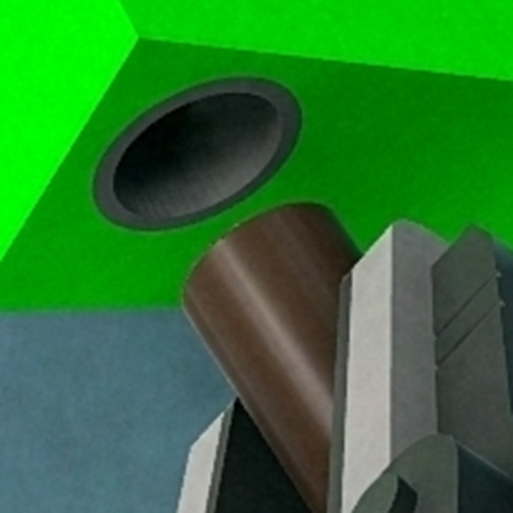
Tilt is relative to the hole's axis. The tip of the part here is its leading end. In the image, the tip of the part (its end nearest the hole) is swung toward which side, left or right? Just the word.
left
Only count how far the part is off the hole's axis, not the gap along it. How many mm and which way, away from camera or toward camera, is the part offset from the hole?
1.0 mm toward the camera.
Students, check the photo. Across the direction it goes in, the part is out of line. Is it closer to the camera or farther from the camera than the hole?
Closer
